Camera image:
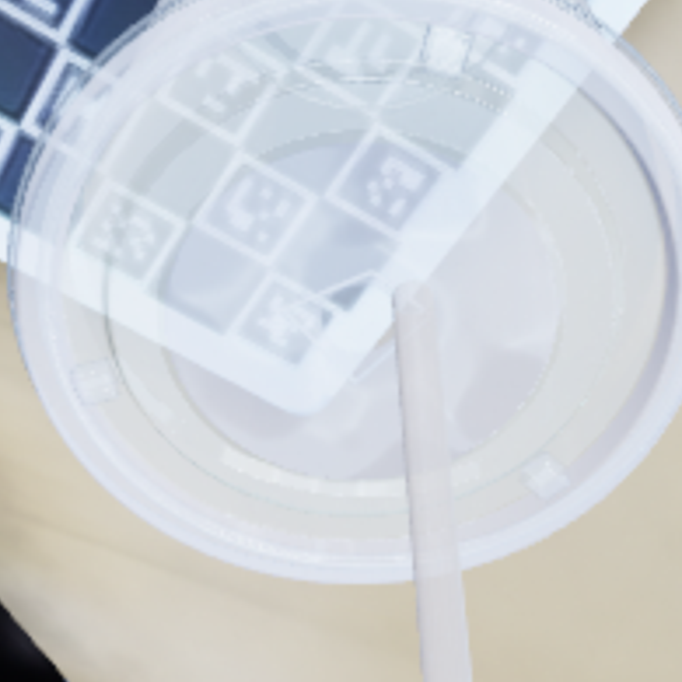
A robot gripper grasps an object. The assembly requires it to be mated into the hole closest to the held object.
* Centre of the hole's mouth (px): (352, 328)
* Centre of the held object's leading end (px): (412, 297)
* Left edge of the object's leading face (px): (390, 299)
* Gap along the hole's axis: 4 mm
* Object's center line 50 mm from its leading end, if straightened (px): (424, 533)
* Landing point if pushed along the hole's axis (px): (411, 282)
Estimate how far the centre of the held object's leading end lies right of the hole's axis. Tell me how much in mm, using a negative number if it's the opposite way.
9
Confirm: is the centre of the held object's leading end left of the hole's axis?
No
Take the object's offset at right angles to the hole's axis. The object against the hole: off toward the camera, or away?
toward the camera
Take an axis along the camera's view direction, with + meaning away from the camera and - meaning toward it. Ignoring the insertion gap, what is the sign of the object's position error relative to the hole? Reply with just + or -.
-
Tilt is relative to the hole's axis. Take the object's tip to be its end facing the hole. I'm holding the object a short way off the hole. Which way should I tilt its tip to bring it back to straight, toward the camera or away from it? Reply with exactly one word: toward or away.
away
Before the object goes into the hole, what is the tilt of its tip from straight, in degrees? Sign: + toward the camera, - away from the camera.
+6°
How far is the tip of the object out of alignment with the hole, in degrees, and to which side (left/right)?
2 degrees, left
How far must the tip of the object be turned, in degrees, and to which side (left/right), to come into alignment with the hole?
2 degrees, right
